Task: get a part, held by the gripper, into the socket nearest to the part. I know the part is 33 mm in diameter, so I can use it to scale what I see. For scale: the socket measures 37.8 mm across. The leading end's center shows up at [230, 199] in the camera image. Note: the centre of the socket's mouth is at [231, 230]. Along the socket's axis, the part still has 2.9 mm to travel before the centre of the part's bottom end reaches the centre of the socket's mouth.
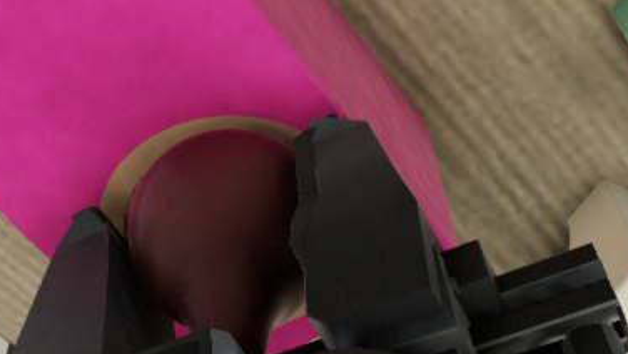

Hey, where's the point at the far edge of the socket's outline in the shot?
[230, 313]
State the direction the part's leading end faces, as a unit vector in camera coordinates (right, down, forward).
[0.03, -0.53, 0.85]
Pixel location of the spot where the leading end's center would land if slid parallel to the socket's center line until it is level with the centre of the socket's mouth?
[230, 189]
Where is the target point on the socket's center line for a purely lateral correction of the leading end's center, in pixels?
[231, 240]
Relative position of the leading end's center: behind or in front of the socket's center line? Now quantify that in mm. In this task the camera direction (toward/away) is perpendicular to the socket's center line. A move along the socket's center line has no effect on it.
In front, 9 mm
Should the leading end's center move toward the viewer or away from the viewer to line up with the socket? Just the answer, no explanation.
Away
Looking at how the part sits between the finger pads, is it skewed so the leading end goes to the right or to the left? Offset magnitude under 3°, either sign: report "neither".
neither
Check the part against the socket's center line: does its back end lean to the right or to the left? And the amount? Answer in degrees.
Right, 1°
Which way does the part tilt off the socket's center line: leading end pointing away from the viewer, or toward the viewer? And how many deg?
Away, 1°
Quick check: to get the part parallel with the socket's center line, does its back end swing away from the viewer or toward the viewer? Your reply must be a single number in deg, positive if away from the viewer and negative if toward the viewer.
1
